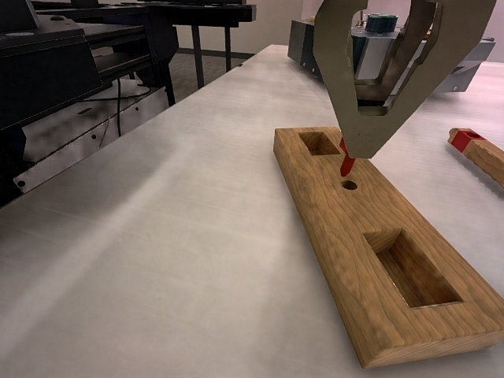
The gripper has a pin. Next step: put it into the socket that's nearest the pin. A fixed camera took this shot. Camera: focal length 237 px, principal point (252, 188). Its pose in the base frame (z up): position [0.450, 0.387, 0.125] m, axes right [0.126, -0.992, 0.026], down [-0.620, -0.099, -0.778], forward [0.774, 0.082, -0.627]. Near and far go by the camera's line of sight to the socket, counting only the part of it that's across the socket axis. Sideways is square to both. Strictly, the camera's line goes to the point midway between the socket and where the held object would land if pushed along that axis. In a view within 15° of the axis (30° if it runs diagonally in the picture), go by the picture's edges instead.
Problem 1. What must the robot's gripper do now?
Tilt the pin's upper end 3.3° left and 4.0° away from the camera, pivoting on its bottom. Move the pin 5.8 mm right and 3.2 mm toward the camera. Then push it straight in.

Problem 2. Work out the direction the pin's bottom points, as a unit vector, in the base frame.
[0.08, 0.03, -1.00]

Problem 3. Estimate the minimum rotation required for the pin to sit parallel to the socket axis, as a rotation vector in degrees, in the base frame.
[-2, 5, 0]

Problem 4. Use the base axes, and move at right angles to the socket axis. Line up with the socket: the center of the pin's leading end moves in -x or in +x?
-x

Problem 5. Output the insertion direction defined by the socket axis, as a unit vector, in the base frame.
[0.00, 0.00, -1.00]
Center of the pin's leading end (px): (342, 175)
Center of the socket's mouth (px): (349, 185)
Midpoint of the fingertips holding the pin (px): (357, 144)
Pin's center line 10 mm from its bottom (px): (347, 164)
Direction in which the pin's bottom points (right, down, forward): [-0.04, 0.72, 0.69]
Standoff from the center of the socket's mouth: 3.9 mm
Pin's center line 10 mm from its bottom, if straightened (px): (346, 163)
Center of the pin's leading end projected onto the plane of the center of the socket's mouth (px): (341, 180)
